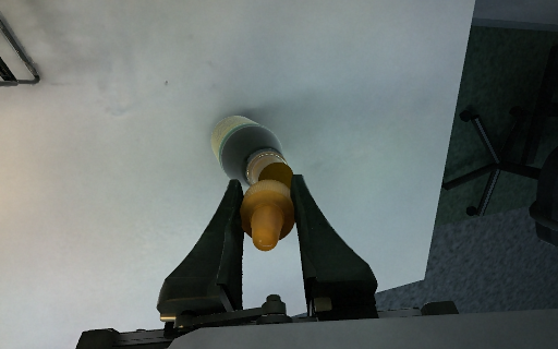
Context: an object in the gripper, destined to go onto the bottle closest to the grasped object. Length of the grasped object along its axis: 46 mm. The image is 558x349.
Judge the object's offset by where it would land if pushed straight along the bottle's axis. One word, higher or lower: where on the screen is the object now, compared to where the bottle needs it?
lower
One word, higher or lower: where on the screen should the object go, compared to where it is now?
higher
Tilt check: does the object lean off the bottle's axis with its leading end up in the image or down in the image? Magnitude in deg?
Down, 3°
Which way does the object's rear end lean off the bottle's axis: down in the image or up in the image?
Up
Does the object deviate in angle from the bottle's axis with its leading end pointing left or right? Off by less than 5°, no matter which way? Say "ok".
Right
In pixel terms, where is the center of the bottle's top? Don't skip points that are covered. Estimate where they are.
[276, 180]
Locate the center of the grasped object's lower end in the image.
[268, 204]
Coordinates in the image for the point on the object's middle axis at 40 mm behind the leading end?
[265, 236]
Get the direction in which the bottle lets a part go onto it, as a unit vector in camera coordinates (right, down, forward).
[-0.32, -0.29, 0.90]
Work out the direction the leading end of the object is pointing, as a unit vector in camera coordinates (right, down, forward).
[0.00, -0.26, 0.97]
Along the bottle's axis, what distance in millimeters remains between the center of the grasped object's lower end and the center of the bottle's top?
20.1 mm
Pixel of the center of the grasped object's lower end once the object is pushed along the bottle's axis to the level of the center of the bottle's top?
[259, 192]
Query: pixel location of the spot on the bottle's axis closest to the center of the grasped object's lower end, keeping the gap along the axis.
[287, 191]
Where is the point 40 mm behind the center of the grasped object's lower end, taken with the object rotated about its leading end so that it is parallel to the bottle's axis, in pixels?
[294, 238]
